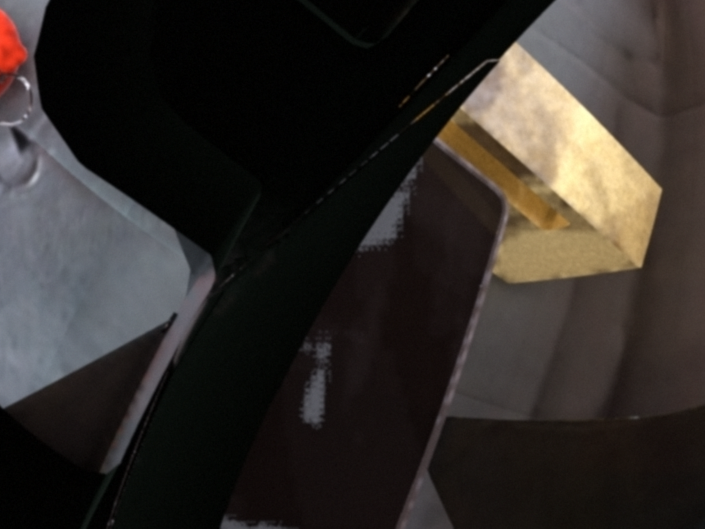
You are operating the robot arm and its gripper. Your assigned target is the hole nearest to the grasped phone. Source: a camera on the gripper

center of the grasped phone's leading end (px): (431, 143)
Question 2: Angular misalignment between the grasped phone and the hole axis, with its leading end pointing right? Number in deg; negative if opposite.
-9
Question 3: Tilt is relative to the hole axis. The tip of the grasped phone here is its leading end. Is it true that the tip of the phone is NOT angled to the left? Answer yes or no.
no
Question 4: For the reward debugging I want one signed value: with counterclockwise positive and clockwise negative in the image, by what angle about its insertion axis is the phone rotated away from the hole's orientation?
-6°
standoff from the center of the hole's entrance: 4 mm
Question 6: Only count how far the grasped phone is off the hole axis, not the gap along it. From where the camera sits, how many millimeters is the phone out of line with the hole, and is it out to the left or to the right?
18 mm, to the left
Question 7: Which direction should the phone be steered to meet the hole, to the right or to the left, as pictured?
It should be steered to the right.
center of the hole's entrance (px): (483, 165)
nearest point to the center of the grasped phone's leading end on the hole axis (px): (477, 175)
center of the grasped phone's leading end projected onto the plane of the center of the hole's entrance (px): (437, 134)
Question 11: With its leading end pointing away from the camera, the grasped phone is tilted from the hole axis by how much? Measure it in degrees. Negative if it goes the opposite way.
6
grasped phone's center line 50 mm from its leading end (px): (367, 285)
